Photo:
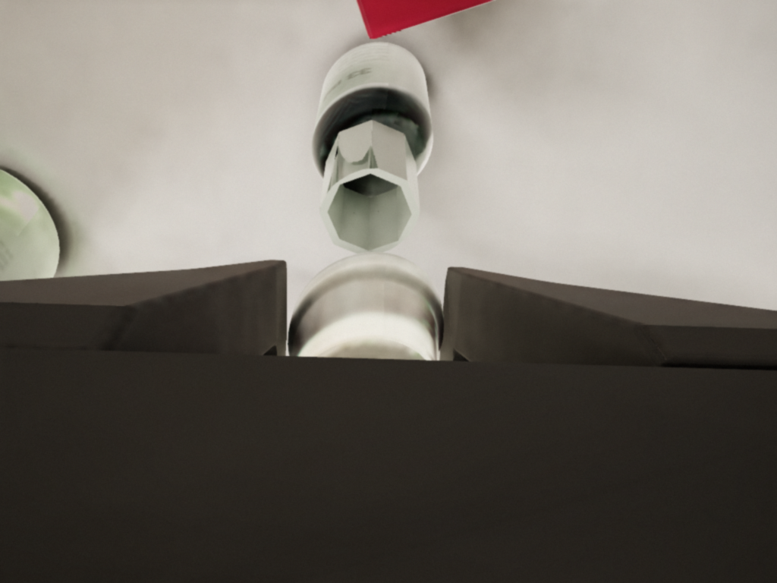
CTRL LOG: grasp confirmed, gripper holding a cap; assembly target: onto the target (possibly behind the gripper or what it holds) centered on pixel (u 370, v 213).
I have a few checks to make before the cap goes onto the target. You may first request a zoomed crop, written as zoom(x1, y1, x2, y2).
zoom(210, 150, 540, 480)
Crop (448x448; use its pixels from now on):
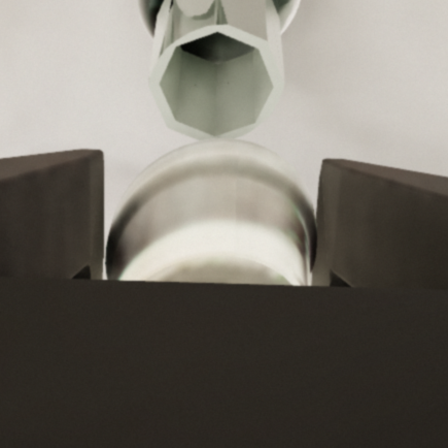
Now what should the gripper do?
Swing the cap's tail end 10.8 degrees farther from the camera, pivoting on its leading end. Move the cap 3 mm closer to the camera. Then push it straight on.
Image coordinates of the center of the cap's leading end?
(212, 228)
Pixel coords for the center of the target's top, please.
(216, 85)
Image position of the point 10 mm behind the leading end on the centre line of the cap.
(210, 264)
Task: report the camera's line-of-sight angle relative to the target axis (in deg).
24.7 degrees
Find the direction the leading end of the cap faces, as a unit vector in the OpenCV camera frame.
[-0.01, -0.32, 0.95]
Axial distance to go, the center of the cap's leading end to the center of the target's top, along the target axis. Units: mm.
31 mm
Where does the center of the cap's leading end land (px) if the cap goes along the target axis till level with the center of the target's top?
(215, 104)
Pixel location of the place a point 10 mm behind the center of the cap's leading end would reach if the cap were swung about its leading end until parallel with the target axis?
(210, 280)
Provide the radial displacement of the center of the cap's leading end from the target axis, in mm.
3 mm
